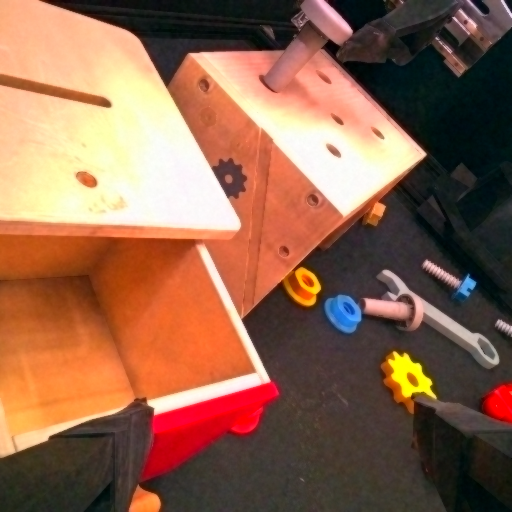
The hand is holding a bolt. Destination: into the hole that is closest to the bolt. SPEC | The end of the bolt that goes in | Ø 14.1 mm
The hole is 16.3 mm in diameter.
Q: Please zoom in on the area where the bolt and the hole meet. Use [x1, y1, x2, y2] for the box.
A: [230, 20, 340, 130]
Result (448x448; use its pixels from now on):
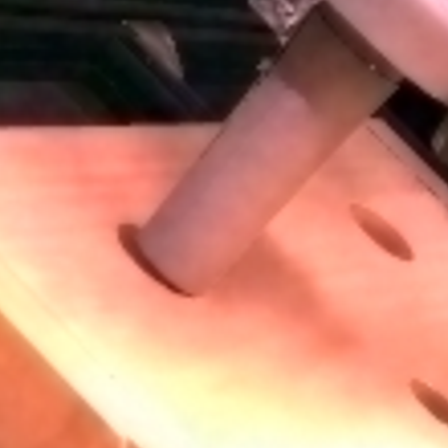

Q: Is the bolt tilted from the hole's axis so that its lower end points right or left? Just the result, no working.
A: Left

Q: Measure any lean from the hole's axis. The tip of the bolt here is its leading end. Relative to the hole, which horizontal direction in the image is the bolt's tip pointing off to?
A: Left
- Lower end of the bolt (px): (168, 267)
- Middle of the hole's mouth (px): (159, 260)
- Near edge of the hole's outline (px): (148, 274)
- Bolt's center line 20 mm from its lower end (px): (254, 165)
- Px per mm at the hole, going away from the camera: 2.2
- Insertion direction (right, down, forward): [-0.58, 0.61, 0.55]
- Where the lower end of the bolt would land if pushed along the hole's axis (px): (164, 272)
